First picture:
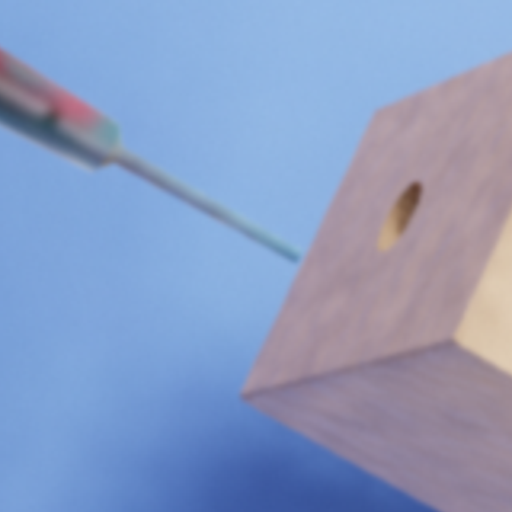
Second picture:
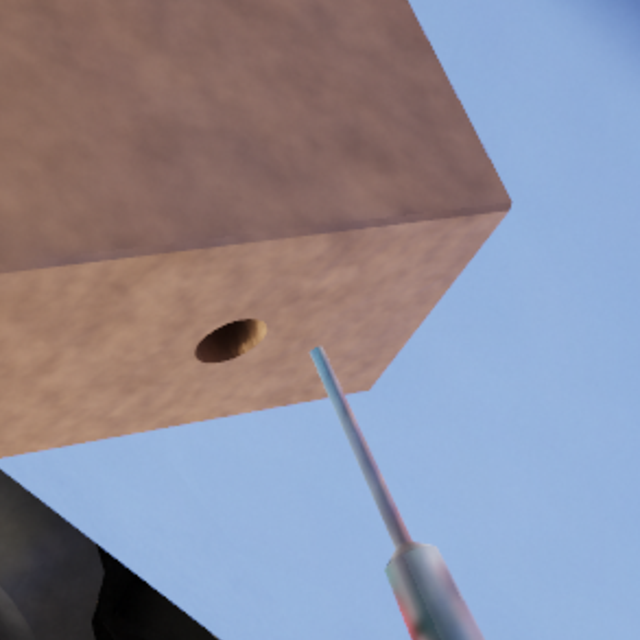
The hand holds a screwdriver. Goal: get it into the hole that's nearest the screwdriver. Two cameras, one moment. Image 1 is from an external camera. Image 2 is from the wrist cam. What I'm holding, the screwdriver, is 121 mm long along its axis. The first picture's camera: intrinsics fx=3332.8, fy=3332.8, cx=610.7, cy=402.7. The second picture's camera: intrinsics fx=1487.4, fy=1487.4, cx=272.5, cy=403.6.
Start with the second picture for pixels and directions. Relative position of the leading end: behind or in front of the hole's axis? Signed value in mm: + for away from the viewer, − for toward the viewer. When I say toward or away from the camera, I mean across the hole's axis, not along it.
-4
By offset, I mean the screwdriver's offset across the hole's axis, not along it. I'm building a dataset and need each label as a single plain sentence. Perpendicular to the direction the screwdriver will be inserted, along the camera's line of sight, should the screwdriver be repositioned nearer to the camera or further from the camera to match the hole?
It should be repositioned further from the camera.
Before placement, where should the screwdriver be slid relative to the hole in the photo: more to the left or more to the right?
It should be slid more to the left.
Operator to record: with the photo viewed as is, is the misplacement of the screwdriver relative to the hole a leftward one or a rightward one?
Rightward
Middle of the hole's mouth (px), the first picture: (399, 216)
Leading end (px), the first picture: (298, 257)
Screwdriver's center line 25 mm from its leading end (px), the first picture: (46, 114)
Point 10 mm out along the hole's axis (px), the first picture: (303, 158)
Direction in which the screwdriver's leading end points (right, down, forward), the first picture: [0.81, 0.46, 0.36]
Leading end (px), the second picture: (316, 350)
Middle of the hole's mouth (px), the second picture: (230, 341)
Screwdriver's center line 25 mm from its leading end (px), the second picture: (441, 626)
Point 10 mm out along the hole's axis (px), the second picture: (271, 442)
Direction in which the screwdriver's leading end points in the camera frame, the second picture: [-0.37, -0.85, 0.38]
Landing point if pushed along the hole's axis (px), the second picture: (291, 293)
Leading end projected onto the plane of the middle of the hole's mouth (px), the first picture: (353, 288)
